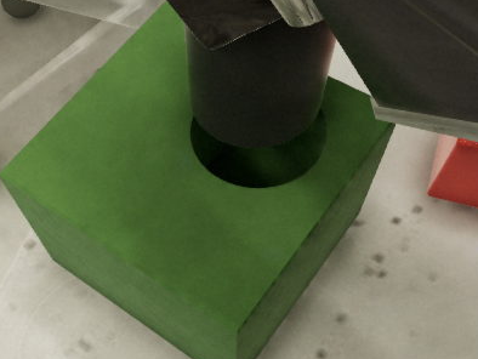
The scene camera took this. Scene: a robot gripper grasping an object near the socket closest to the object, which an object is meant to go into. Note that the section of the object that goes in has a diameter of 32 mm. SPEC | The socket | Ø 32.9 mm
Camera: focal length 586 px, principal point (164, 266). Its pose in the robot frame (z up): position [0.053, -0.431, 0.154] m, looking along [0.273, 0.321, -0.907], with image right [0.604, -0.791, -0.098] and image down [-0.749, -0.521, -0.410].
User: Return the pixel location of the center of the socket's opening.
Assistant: (257, 130)

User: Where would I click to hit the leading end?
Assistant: (254, 97)

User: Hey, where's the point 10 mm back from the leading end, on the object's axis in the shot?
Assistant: (256, 67)

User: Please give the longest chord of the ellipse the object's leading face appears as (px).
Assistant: 131

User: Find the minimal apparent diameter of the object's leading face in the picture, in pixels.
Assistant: 100

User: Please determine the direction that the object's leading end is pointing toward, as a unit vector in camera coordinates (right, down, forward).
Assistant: [0.08, 0.44, 0.90]

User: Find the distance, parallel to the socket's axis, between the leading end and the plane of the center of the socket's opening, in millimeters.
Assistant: 3 mm

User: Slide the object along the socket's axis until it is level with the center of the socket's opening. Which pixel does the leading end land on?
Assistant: (254, 106)

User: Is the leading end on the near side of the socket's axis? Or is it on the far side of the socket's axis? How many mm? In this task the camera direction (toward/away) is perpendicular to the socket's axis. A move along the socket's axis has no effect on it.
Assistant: 7 mm to the far side

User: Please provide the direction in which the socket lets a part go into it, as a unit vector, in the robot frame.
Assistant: [0.00, 0.00, -1.00]

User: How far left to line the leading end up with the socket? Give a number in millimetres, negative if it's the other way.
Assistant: -1

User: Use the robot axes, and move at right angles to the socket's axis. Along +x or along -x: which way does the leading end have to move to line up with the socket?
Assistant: -x

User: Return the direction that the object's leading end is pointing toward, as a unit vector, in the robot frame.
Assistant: [-0.03, -0.01, -1.00]

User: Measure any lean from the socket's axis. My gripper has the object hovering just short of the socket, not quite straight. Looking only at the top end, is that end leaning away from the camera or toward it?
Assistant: Away from the camera.

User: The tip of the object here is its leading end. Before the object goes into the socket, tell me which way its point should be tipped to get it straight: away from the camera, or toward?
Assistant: Away

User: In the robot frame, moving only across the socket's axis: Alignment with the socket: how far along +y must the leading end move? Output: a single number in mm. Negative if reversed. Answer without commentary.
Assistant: -5

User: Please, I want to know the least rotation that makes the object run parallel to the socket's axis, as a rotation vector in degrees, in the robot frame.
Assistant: [0, -2, 0]

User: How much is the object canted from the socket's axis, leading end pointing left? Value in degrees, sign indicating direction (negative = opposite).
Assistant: 1

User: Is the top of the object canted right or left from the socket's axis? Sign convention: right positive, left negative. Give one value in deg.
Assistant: 1
